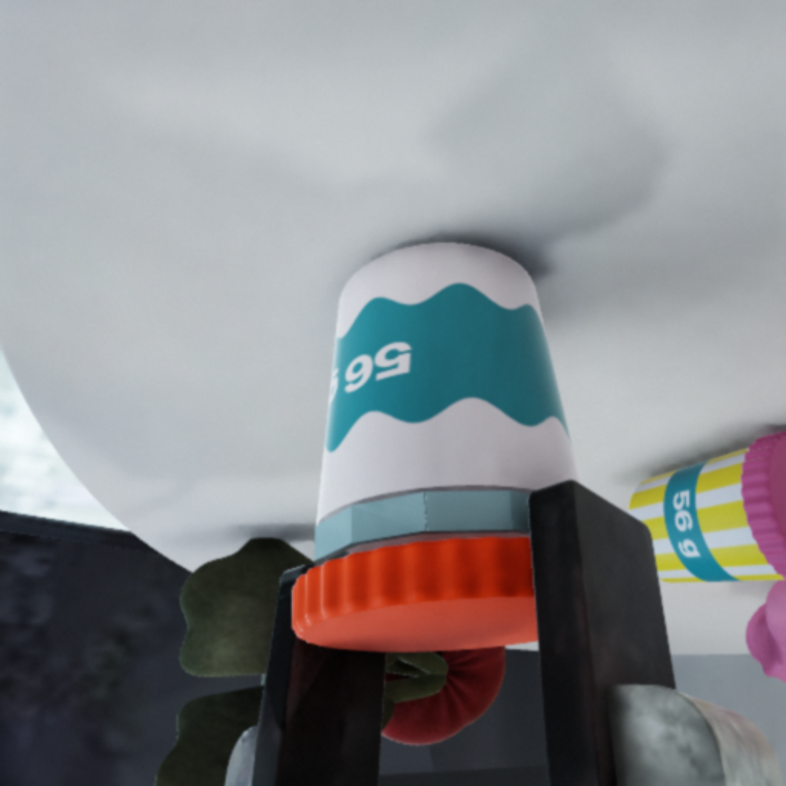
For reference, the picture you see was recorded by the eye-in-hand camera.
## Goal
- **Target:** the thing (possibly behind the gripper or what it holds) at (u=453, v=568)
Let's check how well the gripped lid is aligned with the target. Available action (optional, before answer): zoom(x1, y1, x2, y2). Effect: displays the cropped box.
zoom(240, 306, 720, 786)
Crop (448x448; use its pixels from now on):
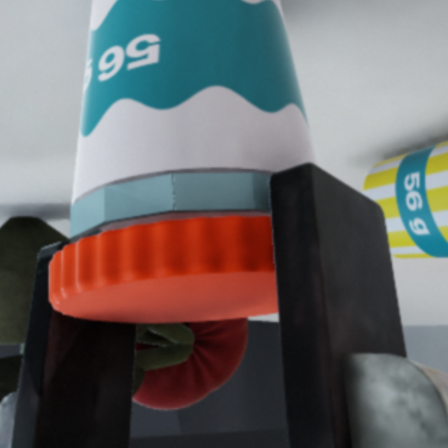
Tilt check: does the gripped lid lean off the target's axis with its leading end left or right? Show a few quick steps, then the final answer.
Leading end at (198, 255)
10 mm back along its center line: (203, 315)
If it were straight, that would be at (202, 315)
The difference has a component of 1.6 px right
At about 5.92 px/mm, that's 1.6 / 5.92 = 0.3 mm
Its rear end leans asin(0.3 / 10) = 2° that way, so its leading end points left
Final answer: left
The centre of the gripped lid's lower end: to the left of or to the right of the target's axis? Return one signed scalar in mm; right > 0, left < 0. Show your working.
Leading end at (198, 255), target at (199, 244)
Gap along the axis ≈ 1.7 mm
Pushed straight on, it lands at (198, 246)
Its miss has a component of 1.4 px left
Scale that way ≈ 5.68 px/mm
Offset = 1.4 / 5.68 = 0.2 mm
Final answer: -0.2
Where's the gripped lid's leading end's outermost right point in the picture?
(348, 245)
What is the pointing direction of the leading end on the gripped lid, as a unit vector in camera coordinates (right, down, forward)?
[-0.05, -0.89, 0.46]
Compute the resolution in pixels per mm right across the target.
5.7
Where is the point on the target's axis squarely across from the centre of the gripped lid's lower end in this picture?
(199, 254)
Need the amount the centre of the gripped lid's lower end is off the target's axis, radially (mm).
1.1
